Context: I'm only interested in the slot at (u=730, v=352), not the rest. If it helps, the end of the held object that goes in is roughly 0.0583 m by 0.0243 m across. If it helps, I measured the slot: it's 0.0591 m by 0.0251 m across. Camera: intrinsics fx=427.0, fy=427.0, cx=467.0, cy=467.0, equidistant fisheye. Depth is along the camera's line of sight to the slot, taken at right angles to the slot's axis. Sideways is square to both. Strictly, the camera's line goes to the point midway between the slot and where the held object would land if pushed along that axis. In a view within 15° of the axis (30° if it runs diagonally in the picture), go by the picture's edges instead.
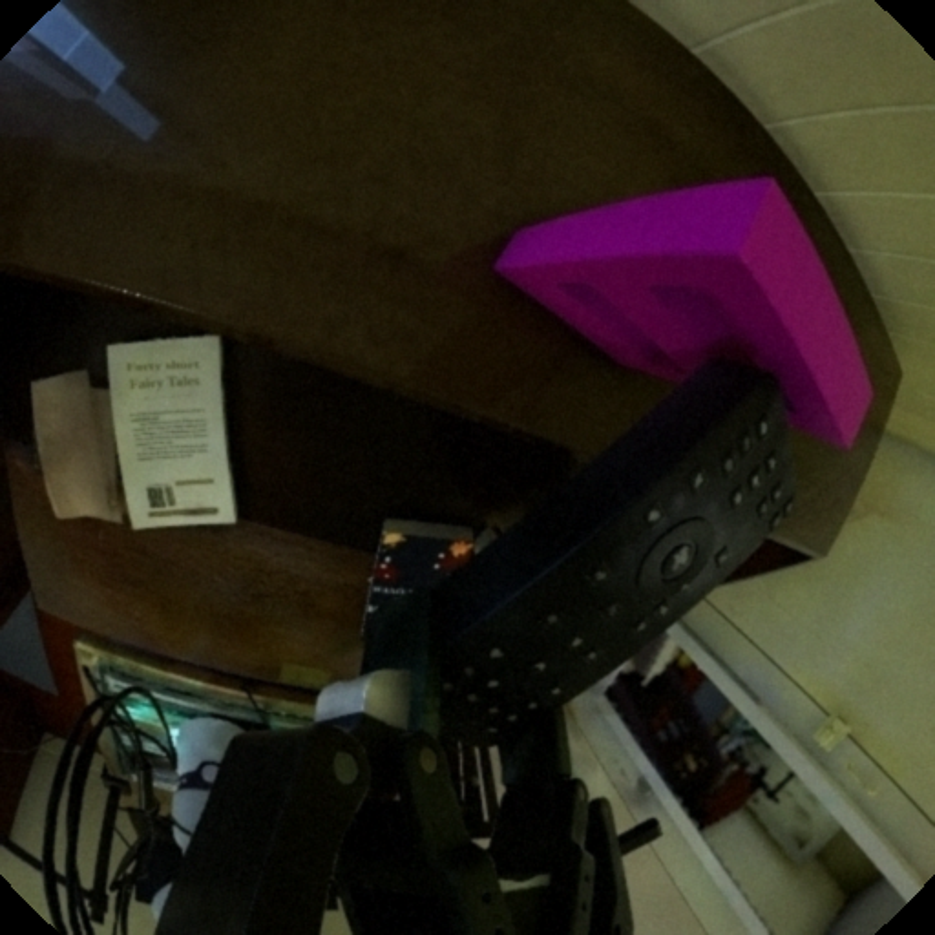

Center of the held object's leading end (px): [766, 430]
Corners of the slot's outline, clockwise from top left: [642, 284], [710, 288], [799, 415], [741, 393]
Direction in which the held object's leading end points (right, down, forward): [0.77, -0.63, -0.08]
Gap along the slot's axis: 10 mm
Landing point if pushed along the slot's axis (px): [780, 402]
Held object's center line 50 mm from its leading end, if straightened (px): [681, 567]

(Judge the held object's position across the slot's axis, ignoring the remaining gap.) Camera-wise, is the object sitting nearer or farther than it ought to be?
farther

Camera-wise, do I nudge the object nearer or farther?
nearer

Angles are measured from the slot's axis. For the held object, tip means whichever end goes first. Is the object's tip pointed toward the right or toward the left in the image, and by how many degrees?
Toward the right, 14.5°

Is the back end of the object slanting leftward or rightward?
It slants leftward.

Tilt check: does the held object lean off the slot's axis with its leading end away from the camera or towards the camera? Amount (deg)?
Away, 14.6°

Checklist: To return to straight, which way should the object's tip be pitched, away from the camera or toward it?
The tip should be pitched 14.6° toward the camera.

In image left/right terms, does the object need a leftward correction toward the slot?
Yes
